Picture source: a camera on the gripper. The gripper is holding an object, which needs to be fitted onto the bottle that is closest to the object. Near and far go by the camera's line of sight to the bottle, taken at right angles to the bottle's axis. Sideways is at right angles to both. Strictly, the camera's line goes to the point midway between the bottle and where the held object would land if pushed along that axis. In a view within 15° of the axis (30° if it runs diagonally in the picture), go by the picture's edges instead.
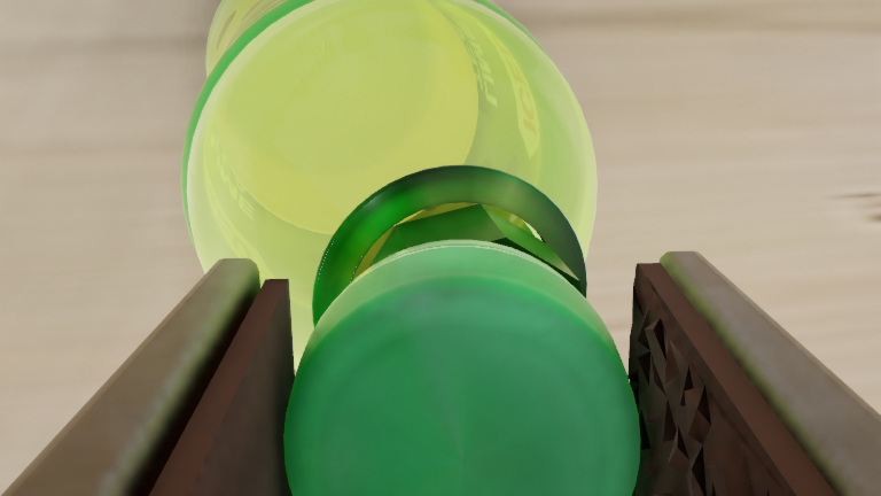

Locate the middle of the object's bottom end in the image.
(459, 387)
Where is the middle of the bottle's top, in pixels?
(481, 351)
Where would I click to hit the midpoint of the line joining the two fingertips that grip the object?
(459, 396)
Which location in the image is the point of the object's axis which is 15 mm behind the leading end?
(462, 458)
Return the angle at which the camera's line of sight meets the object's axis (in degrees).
22.0°
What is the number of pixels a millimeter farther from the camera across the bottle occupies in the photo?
8.6
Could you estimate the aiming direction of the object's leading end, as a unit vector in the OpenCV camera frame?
[0.01, -0.24, 0.97]
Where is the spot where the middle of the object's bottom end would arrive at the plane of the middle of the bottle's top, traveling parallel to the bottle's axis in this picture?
(445, 355)
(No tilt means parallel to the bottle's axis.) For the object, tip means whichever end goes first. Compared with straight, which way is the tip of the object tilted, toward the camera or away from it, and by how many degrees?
Away from the camera, 10.1°
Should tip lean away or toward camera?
toward
